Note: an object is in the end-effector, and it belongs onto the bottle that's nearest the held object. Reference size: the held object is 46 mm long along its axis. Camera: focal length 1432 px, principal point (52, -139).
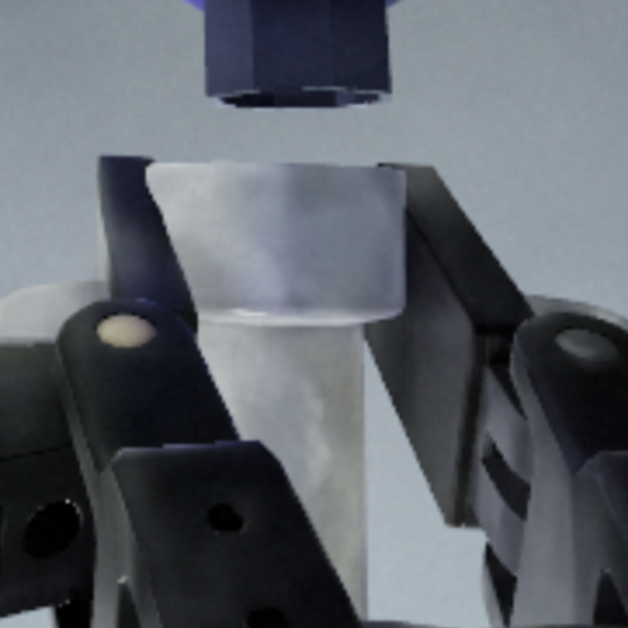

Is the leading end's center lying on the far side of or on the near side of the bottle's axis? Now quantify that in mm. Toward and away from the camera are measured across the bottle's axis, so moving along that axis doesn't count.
Can't tell exactly from this view: probably between 17.0 mm to the near side and 1.0 mm to the near side. I'd look again from closer, or from another side.

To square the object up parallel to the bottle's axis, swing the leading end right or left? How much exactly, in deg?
Left, 1°
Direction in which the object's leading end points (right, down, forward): [0.02, -0.97, 0.24]
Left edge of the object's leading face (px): (146, 166)

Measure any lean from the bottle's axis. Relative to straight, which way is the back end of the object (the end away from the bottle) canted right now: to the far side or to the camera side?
Far side

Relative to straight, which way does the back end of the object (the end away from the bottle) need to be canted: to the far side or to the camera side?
Camera side
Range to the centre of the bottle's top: 17.7 cm
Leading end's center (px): (273, 168)
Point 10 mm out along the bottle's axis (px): (303, 185)
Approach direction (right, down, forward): [0.00, -0.96, 0.28]
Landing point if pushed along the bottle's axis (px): (270, 89)
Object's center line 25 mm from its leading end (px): (276, 405)
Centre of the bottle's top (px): (300, 99)
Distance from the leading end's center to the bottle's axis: 10.8 mm
